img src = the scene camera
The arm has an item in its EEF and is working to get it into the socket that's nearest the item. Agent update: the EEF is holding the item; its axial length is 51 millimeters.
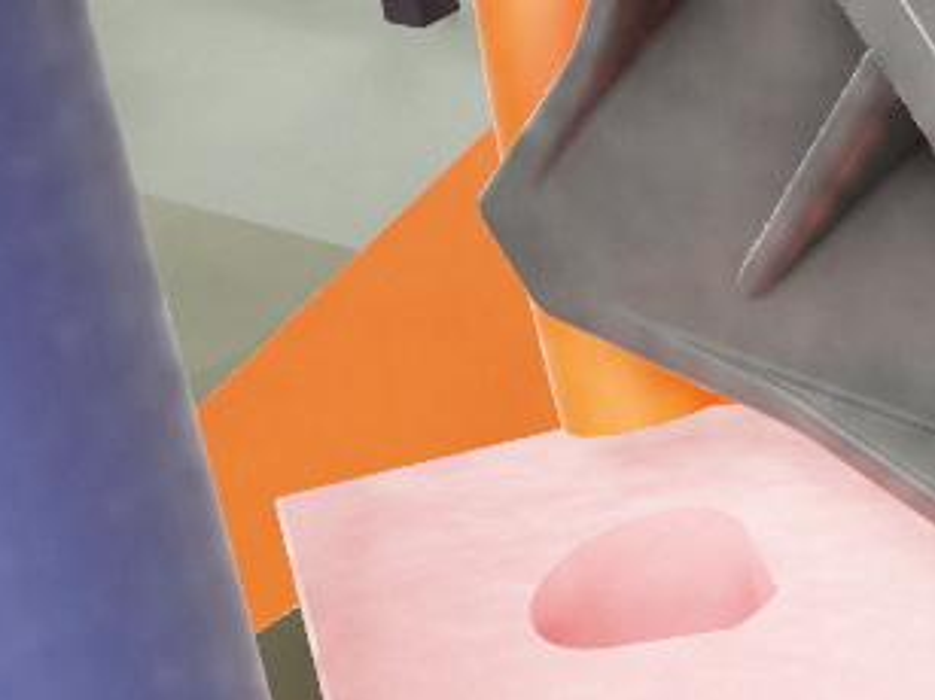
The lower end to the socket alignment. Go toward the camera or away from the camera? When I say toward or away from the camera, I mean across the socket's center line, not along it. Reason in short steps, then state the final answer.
Lower end at (672, 398), socket at (650, 579)
Gap along the axis ≈ 15.4 mm
Pushed straight in, it lands at (696, 540)
Its miss has a component of 30.6 px away from the camera
Scale that way ≈ 5.52 px/mm
Offset = 30.6 / 5.52 = 5.5 mm
Final answer: toward

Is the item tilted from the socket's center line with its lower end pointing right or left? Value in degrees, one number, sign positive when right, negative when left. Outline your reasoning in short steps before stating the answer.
Lower end at (672, 398)
30 mm back along its center line: (598, 75)
If it were straight, that would be at (622, 94)
The difference has a component of 20.3 px left
At about 11.43 px/mm, that's 20.3 / 11.43 = 1.8 mm
Its top leans asin(1.8 / 30) = 3° that way, so its lower end points right
Final answer: 3

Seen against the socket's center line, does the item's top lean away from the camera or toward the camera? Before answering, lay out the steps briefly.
If it were straight, the item would be seen about 62° from end-on
It's seen about 77° from end-on
Its top leans 77 - 62 = 15° away from the camera, so its lower end points toward the camera
Final answer: away

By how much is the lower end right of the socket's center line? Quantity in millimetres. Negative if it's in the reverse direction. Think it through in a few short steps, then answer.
Lower end at (672, 398), socket at (650, 579)
Gap along the axis ≈ 15.4 mm
Pushed straight in, it lands at (696, 540)
Its miss has a component of 51.3 px right
Scale that way ≈ 10.67 px/mm
Offset = 51.3 / 10.67 = 4.8 mm
Final answer: 4.8

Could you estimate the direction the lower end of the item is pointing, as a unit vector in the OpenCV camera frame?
[0.22, 0.92, 0.33]
